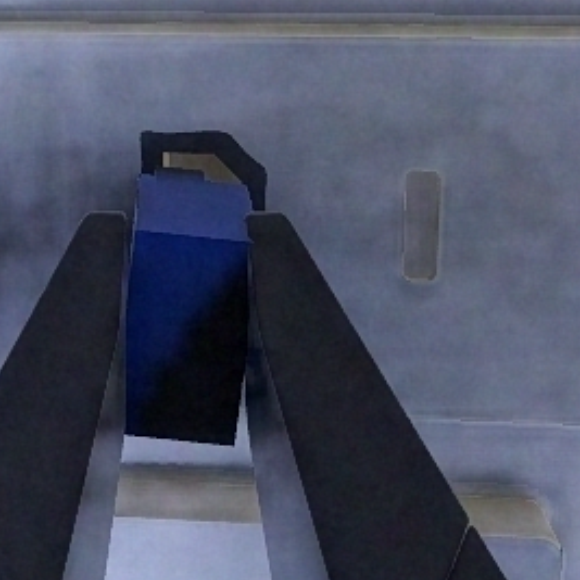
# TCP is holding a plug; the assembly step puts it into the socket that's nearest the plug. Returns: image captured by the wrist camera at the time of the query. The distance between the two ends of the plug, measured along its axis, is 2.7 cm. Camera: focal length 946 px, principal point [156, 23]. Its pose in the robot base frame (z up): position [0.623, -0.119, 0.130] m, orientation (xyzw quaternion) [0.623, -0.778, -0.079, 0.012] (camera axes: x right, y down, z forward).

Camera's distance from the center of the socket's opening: 12.2 cm
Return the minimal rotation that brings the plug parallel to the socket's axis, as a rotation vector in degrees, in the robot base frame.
[-4, 2, 0]
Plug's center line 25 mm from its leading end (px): [185, 331]
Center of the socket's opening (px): [199, 226]
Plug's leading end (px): [180, 233]
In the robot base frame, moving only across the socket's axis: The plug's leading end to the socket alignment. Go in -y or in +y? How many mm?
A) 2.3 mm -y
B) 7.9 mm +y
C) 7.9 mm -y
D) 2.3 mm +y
A
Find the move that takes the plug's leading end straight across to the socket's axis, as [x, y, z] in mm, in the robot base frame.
[-0.5, -2.3, 0.0]
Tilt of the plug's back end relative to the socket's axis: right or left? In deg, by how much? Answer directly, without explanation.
Right, 4°
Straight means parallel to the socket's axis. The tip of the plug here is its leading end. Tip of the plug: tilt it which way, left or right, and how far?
4° to the right
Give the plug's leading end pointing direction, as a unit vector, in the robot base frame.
[0.04, 0.07, -1.00]
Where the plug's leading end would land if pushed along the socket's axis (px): [181, 225]
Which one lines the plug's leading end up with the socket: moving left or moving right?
Right
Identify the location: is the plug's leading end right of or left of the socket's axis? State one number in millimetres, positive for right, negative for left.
-2.3
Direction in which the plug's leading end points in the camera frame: [0.01, -0.16, 0.99]
